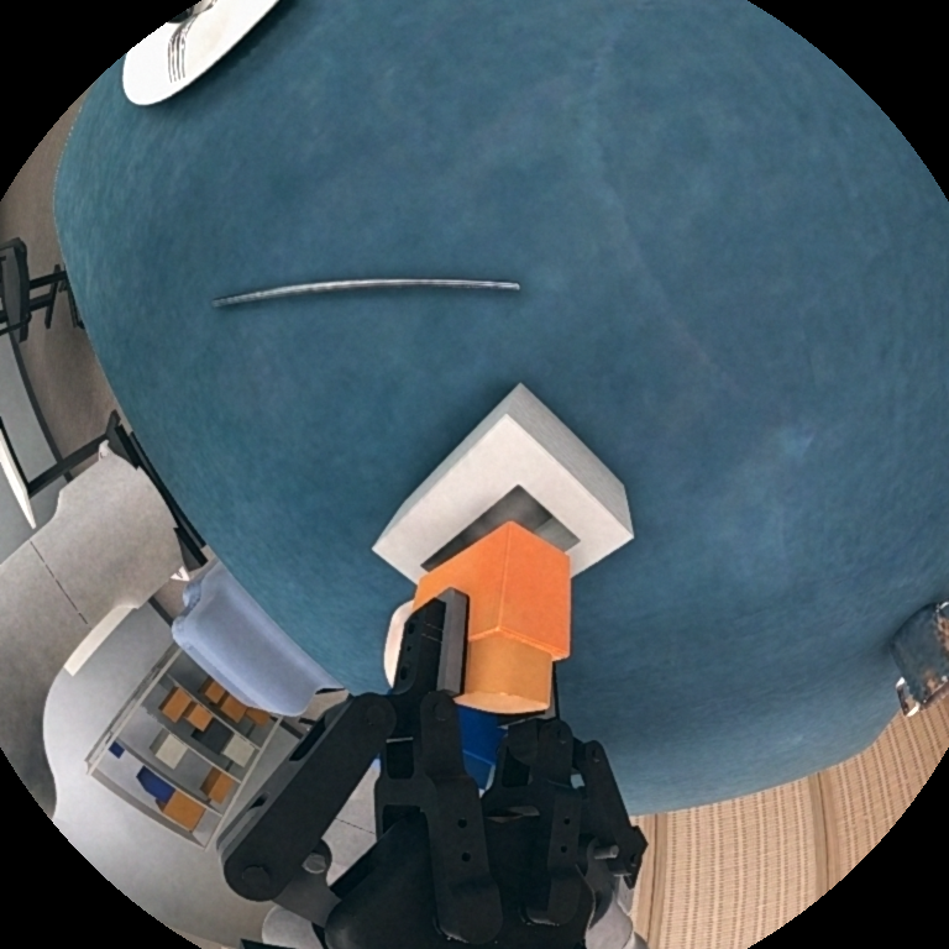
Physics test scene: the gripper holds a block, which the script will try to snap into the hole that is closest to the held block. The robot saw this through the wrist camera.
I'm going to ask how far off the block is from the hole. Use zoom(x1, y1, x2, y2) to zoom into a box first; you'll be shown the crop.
zoom(320, 430, 750, 860)
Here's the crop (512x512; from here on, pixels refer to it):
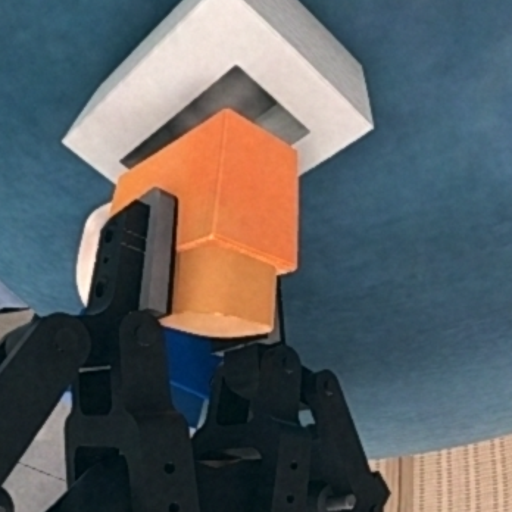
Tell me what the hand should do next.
Tilt the block's tail end 7° left and 14° toward the camera, pivoting on its leading end. Then guide it straight in.
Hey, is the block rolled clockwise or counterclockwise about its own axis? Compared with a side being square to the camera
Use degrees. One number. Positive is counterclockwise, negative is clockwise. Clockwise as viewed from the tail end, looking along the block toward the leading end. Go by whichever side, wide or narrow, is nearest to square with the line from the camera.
-35
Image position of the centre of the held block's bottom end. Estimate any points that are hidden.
(200, 166)
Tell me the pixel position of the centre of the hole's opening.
(207, 149)
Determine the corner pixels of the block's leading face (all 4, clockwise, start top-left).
(117, 177), (226, 107), (298, 151), (181, 207)
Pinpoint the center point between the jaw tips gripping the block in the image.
(196, 242)
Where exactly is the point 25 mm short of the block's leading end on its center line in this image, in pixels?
(190, 233)
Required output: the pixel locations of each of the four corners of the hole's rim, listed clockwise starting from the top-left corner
(118, 161), (236, 63), (311, 131), (185, 211)
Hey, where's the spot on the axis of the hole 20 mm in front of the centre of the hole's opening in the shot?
(195, 188)
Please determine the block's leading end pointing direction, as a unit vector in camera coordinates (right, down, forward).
[0.14, -0.69, 0.71]
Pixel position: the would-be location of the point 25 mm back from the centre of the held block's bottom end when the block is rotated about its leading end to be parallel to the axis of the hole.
(183, 221)
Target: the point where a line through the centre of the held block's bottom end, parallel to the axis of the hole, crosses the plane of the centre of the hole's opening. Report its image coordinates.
(205, 148)
